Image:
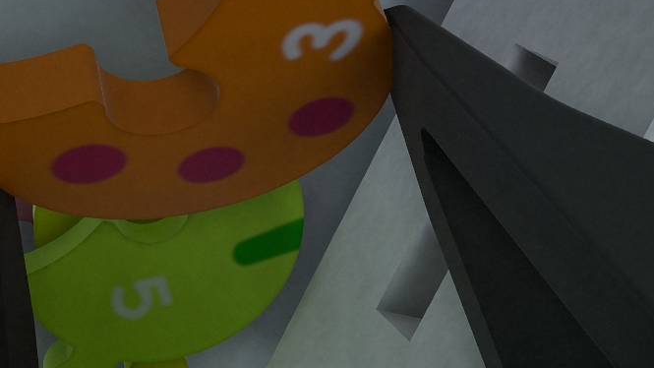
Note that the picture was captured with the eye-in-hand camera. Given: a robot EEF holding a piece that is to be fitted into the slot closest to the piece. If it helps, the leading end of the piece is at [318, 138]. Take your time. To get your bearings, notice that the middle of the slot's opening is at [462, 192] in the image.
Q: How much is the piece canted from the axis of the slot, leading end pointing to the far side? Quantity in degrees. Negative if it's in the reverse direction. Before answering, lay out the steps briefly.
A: If it were straight, the piece would be seen about 53° from end-on
It's seen about 42° from end-on
Its tail end leans 53 - 42 = 11° to the near side, so its leading end points to the far side
Answer: +11
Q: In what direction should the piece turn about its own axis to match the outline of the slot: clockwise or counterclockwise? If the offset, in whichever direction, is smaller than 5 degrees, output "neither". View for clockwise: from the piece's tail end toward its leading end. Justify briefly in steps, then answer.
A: Across its leading end, its midline runs from [275, 168] to [364, 107]
Matched to the slot, that would run from [289, 190] to [347, 85]
So it's rolled about 32° clockwise
Answer: Counterclockwise
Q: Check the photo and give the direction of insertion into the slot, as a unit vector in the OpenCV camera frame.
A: [0.71, 0.26, 0.65]
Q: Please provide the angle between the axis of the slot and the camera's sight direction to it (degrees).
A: 43
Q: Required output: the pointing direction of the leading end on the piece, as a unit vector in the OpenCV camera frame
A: [0.57, 0.24, 0.79]
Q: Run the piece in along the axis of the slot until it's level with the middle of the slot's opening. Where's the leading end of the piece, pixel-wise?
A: [463, 191]
